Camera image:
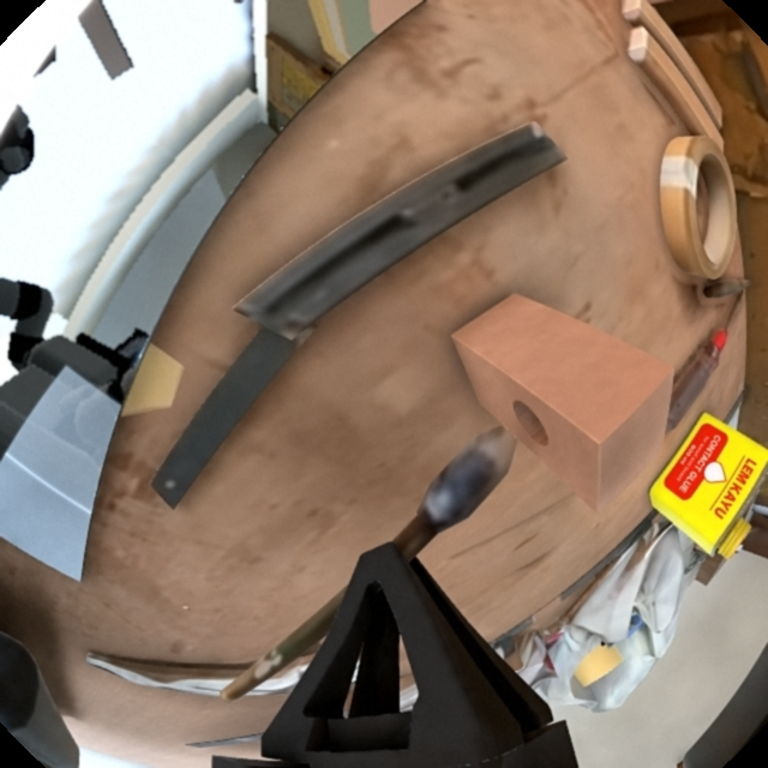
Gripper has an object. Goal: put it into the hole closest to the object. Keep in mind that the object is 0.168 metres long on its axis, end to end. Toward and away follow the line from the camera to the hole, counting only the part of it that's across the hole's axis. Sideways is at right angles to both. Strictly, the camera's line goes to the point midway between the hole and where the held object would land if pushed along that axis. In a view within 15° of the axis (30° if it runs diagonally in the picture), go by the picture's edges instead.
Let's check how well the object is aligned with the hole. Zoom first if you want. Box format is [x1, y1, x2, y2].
[370, 330, 650, 610]
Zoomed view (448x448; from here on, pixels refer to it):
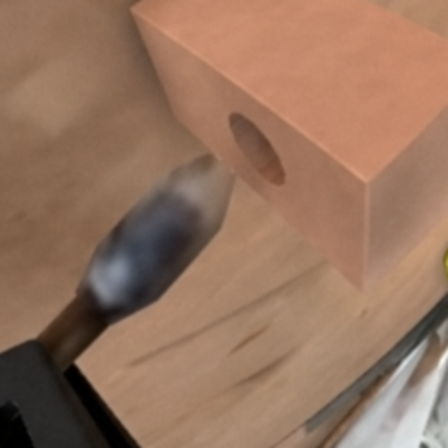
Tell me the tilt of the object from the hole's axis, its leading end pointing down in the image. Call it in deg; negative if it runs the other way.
-13
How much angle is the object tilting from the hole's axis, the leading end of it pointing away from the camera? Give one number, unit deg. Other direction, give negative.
0
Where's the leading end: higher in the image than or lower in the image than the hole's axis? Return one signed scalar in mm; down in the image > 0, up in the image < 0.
-1.9
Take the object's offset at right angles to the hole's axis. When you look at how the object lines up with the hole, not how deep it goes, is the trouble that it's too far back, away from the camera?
Yes
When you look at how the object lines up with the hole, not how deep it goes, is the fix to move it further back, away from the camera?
No
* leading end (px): (220, 166)
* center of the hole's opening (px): (256, 149)
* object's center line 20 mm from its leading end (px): (161, 235)
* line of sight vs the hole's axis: 72°
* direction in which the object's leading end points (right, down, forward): [0.69, -0.72, 0.12]
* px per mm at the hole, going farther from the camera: 1.4
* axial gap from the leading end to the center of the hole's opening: 8.1 mm
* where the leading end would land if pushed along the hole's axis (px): (248, 144)
